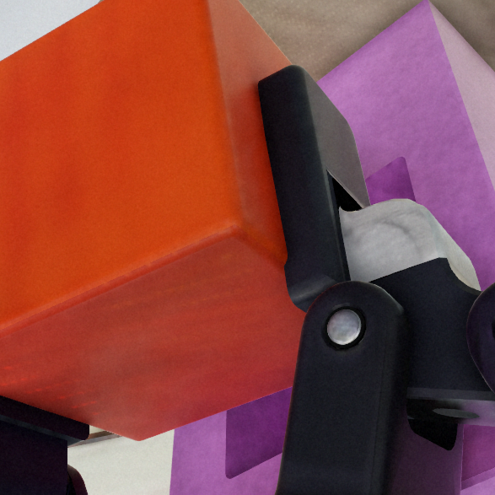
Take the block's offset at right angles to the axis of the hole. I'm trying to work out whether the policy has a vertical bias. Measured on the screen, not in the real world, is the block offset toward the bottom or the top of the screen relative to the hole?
Bottom
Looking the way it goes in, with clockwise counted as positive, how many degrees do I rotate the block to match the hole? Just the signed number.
-2
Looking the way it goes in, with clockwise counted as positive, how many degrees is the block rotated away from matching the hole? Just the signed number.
+2
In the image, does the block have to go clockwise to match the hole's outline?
No.
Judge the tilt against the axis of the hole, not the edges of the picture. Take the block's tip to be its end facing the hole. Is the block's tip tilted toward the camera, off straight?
No.
